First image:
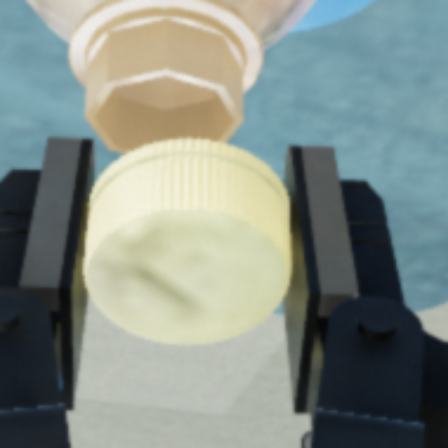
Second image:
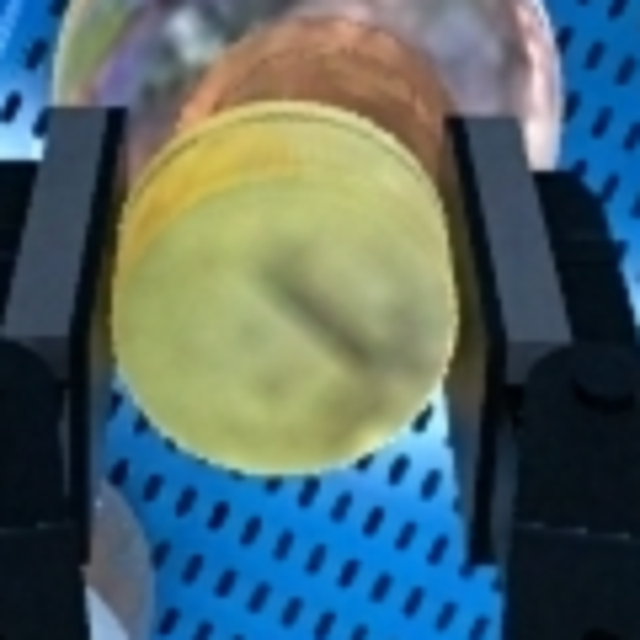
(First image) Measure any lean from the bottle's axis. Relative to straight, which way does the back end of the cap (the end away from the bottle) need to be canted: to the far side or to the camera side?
Far side
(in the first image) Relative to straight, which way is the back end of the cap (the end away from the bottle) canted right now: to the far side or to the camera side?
Camera side
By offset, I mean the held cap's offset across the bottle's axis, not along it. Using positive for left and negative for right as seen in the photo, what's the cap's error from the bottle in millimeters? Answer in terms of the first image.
-4.1 mm
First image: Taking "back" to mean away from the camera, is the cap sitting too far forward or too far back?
too far forward
